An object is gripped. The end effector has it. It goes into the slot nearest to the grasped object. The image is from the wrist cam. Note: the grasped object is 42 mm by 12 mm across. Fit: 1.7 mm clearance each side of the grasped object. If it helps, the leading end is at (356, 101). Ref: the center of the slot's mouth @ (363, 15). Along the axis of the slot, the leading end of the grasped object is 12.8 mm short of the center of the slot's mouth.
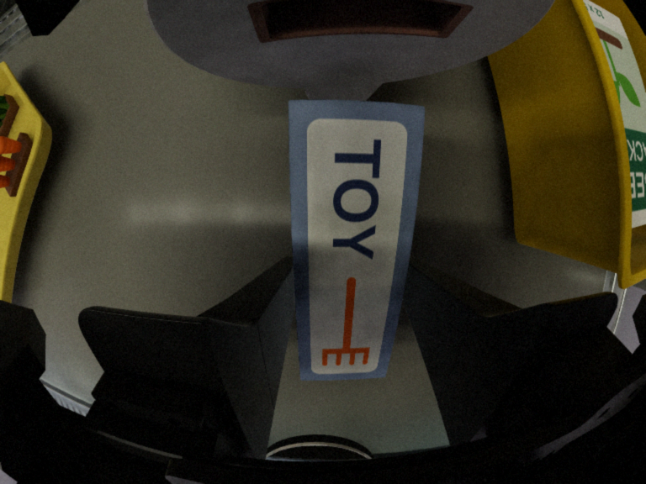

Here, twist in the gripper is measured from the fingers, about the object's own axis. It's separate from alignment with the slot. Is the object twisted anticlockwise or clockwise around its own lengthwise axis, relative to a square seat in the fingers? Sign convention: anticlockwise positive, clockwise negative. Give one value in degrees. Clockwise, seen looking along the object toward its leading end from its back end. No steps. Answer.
0
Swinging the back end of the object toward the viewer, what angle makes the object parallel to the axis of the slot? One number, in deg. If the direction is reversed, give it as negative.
15
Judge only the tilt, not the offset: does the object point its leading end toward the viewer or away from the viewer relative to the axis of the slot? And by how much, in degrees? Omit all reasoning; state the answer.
toward, 15°
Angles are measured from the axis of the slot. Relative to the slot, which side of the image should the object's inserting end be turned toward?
Left
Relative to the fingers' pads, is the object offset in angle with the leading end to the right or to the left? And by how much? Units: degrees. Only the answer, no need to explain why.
0°
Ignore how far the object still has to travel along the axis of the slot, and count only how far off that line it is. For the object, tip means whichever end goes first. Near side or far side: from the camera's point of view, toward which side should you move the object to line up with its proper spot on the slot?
Near side
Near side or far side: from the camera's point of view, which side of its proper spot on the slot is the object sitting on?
Far side
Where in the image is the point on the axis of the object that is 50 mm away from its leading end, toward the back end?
(351, 245)
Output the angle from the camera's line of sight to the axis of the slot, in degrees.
54°
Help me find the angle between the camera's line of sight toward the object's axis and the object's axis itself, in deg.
86°
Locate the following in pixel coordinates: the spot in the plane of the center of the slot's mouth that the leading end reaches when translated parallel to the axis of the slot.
(351, 66)
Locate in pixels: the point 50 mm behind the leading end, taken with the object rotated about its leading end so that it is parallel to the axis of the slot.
(374, 257)
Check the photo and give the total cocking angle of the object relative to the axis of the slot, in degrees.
18°
